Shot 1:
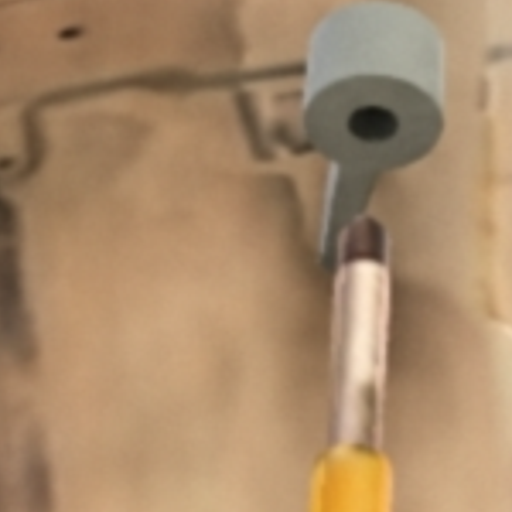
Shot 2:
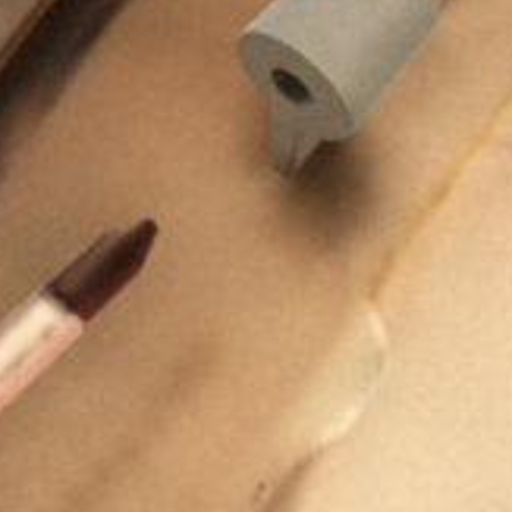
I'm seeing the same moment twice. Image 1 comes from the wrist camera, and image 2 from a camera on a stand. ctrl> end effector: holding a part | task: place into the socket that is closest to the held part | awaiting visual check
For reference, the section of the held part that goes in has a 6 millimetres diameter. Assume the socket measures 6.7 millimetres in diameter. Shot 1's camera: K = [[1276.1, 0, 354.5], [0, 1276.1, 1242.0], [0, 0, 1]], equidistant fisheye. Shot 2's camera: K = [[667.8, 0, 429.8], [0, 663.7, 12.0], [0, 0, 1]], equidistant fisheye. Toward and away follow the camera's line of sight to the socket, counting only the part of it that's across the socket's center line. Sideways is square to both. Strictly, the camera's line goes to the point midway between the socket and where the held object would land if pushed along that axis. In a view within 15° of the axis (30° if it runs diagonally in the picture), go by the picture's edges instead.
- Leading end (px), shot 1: [365, 219]
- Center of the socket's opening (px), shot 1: [373, 124]
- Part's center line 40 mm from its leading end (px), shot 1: [354, 418]
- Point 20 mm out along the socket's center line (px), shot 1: [368, 214]
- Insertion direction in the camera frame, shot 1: [0.03, -1.00, 0.04]
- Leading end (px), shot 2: [152, 224]
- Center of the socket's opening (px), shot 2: [292, 88]
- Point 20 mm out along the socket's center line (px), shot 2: [183, 208]
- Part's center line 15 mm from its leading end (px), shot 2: [52, 317]
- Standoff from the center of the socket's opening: 23.9 mm
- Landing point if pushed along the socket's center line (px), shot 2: [288, 75]
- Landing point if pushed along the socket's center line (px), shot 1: [371, 110]

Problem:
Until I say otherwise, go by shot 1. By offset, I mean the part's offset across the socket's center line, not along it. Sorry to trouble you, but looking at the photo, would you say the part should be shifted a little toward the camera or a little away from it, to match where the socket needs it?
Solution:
away

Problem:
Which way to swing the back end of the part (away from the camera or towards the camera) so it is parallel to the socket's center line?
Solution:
Away

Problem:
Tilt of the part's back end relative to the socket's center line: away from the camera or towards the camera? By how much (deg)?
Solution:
Towards, 10°
